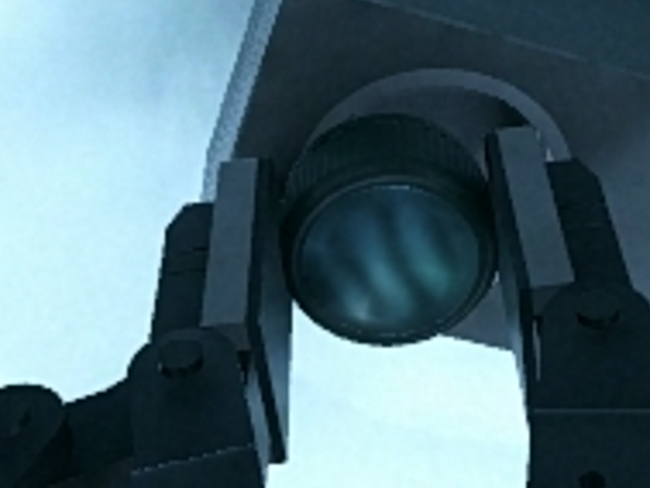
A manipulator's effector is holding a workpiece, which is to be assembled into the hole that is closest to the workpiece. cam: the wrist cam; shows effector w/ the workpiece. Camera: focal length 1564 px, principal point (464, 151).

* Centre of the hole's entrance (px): (435, 188)
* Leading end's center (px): (386, 202)
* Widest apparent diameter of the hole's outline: 239 px
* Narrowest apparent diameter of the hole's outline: 195 px
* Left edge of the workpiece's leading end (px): (284, 209)
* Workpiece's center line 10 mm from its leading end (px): (389, 240)
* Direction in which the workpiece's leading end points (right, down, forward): [-0.08, -0.48, 0.88]
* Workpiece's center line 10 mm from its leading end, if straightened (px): (388, 245)
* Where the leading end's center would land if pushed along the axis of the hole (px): (385, 180)
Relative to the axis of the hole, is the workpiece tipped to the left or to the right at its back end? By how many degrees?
1° right
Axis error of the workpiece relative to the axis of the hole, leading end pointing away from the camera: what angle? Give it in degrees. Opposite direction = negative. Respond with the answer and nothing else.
+5
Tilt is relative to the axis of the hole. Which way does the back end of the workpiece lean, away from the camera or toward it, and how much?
Toward the camera, 5 degrees.
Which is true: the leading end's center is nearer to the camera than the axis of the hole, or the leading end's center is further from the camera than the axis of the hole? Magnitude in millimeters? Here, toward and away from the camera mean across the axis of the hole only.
2 mm nearer
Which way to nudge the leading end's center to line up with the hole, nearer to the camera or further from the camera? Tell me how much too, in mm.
2 mm further
